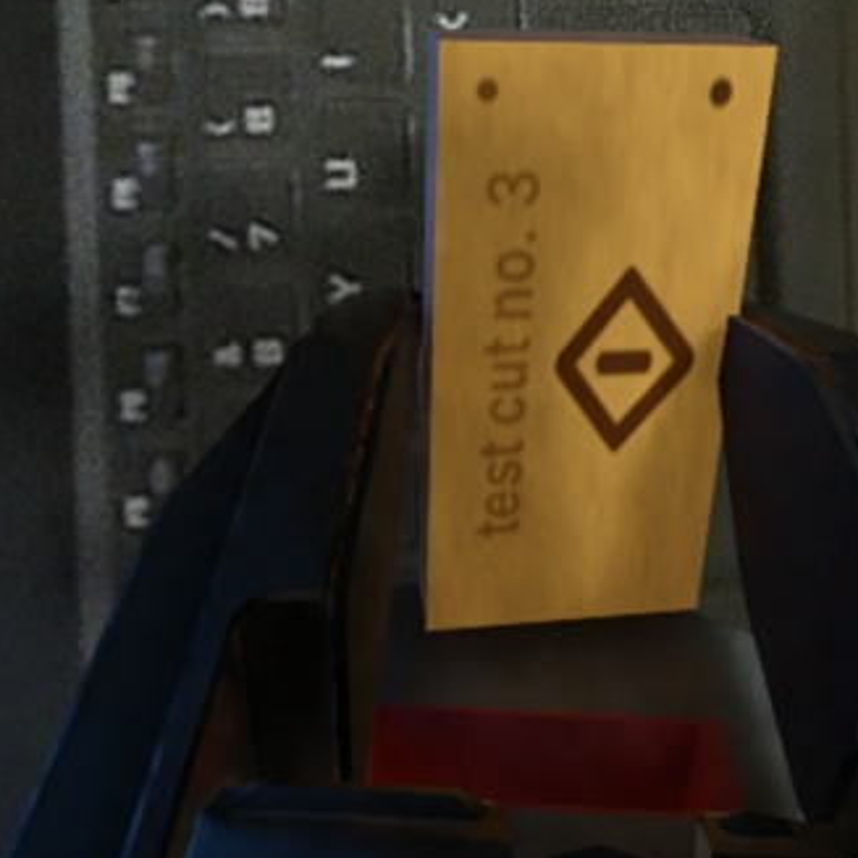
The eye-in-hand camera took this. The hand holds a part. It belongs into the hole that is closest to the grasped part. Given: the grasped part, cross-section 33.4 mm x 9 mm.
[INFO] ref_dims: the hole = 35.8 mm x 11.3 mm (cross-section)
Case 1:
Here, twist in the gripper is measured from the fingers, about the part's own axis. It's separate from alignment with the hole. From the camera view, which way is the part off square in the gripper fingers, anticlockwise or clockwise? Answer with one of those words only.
anticlockwise
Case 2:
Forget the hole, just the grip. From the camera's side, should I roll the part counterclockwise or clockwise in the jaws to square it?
clockwise
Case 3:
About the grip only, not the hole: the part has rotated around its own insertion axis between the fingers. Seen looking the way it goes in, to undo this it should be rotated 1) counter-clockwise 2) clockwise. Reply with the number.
2
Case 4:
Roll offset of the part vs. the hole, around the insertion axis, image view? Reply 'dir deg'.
ccw 11
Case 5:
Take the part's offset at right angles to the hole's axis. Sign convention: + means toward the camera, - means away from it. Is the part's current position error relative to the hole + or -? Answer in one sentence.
The error is -.
